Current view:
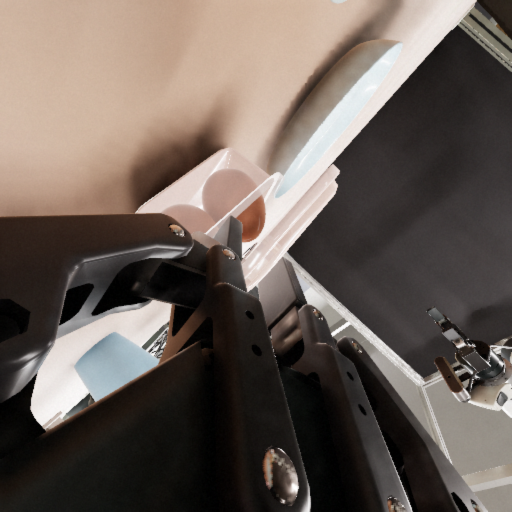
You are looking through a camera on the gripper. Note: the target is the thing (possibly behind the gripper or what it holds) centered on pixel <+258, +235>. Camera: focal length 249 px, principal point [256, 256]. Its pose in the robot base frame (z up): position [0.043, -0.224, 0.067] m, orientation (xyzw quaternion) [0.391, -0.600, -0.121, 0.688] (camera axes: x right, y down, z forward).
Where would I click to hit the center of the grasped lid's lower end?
[264, 242]
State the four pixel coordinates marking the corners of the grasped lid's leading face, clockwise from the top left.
[345, 150], [278, 230], [204, 310], [231, 270]
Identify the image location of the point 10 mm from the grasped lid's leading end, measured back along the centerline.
[275, 252]
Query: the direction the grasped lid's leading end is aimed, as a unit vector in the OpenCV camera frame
[-0.74, -0.67, 0.03]
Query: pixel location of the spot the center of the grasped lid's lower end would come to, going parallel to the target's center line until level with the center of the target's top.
[257, 235]
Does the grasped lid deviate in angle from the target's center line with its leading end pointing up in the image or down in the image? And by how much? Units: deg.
down, 1.1 degrees
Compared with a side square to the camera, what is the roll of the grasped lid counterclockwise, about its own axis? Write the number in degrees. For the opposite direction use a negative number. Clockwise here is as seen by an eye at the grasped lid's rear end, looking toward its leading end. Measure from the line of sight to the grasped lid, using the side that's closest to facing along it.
-30.6
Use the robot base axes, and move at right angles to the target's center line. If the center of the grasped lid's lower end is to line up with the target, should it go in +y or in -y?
-y
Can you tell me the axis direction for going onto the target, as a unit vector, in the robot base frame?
[0.00, 0.00, -1.00]
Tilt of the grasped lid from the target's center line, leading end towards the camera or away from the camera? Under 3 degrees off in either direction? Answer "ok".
ok
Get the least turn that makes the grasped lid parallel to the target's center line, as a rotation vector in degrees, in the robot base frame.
[-1, 0, 0]
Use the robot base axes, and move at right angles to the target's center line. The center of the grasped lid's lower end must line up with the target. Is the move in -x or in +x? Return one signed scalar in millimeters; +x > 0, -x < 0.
-2.7
